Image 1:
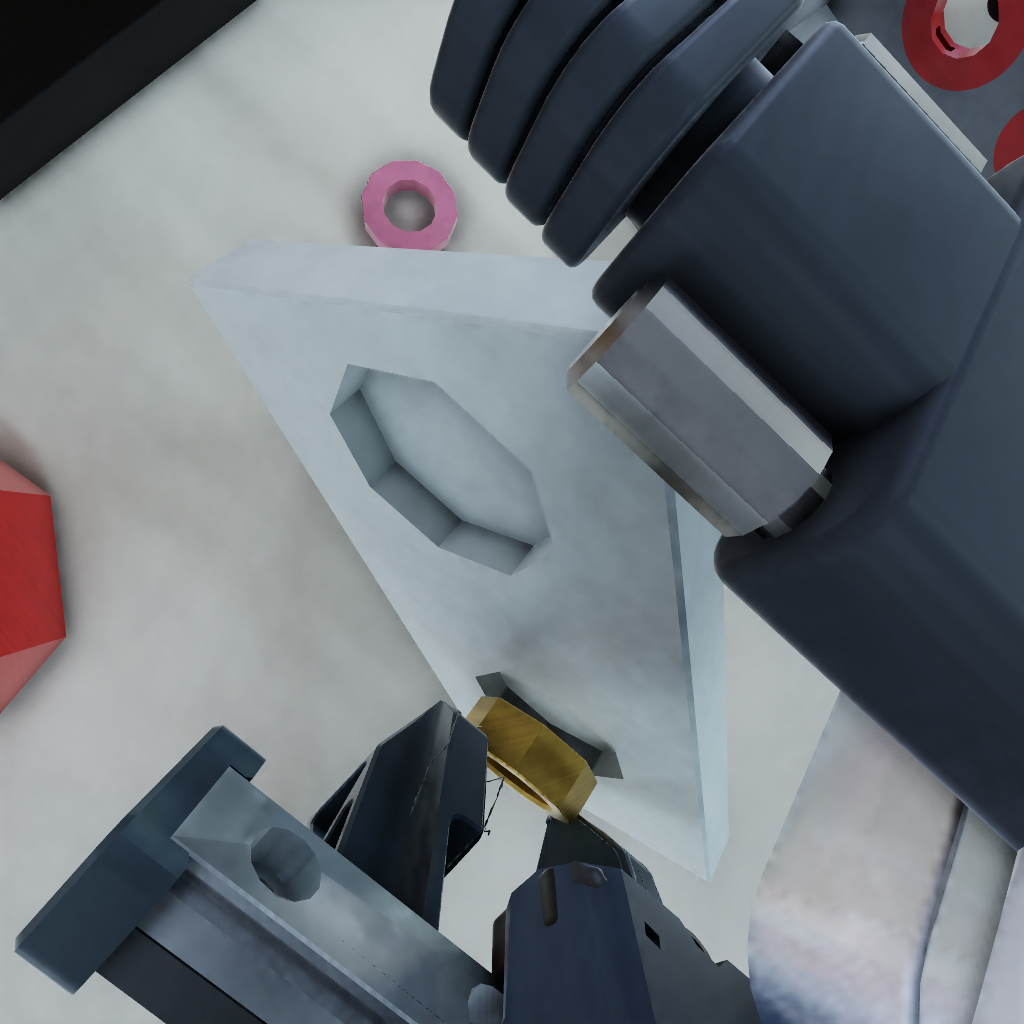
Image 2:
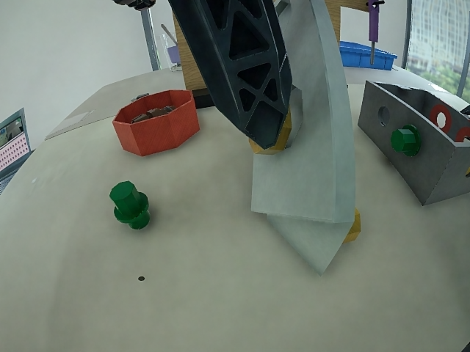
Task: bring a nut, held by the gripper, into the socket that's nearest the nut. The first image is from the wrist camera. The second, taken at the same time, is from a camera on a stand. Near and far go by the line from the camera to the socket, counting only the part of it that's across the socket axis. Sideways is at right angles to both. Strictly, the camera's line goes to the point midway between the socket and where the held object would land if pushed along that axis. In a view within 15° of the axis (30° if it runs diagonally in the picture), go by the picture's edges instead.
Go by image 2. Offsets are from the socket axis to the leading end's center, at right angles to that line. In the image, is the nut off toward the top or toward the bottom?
Bottom
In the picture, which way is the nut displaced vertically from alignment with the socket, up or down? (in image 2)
Down
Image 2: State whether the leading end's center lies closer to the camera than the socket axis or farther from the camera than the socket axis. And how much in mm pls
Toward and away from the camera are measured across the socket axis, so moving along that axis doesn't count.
0 mm
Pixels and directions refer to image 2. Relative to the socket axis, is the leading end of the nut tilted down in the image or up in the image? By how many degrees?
5 deg up
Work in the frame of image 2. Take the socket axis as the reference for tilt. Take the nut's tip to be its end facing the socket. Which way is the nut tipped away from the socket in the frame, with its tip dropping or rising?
rising
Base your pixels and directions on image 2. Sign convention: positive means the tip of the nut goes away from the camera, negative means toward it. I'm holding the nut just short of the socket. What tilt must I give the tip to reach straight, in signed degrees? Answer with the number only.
2
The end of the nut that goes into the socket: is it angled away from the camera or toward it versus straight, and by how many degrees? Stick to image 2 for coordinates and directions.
Toward the camera, 2°
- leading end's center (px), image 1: x=538, y=737
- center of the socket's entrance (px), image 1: x=547, y=726
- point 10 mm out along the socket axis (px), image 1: x=520, y=769
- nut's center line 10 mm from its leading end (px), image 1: x=510, y=779
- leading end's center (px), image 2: x=277, y=125
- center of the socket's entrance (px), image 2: x=282, y=117
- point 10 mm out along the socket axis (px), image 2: x=263, y=112
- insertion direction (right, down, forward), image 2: [0.94, 0.09, 0.32]
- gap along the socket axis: 2 mm
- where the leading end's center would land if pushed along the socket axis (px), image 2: x=280, y=126
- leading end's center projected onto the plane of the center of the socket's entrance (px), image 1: x=542, y=730
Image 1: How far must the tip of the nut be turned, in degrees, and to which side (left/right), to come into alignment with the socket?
2 degrees, left
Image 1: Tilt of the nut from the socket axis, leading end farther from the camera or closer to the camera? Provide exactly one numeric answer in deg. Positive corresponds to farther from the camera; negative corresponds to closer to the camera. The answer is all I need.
-5
